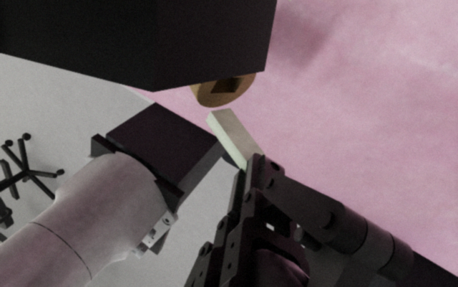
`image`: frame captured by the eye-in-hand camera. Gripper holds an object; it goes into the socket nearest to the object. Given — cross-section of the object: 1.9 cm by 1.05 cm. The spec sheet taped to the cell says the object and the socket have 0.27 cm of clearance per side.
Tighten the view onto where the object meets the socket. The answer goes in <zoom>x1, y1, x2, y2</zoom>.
<zoom>140, 70, 270, 200</zoom>
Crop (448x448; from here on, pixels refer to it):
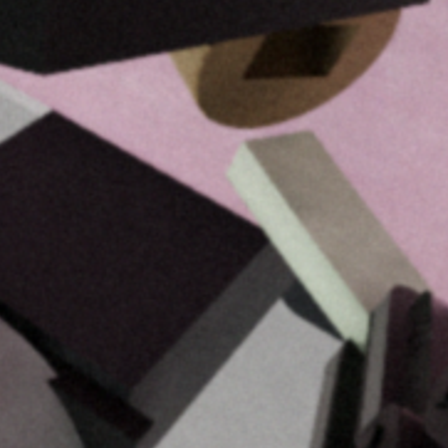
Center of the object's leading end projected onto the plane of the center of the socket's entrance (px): (235, 95)
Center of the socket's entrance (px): (301, 52)
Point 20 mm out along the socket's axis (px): (347, 123)
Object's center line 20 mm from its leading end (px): (323, 222)
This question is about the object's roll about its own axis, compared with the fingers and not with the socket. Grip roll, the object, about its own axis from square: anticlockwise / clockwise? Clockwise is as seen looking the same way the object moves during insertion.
Anticlockwise
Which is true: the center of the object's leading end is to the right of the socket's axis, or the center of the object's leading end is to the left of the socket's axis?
Left
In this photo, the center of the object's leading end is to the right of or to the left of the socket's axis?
Left
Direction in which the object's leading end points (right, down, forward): [-0.56, -0.74, 0.38]
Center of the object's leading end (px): (268, 152)
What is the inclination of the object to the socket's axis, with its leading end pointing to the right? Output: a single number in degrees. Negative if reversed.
-6.6
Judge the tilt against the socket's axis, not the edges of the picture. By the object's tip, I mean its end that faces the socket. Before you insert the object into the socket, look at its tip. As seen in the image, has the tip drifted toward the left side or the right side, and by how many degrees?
The left side, 6.6 degrees
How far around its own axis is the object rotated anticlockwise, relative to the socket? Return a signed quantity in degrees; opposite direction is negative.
-0.7
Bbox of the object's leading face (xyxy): [224, 129, 311, 175]
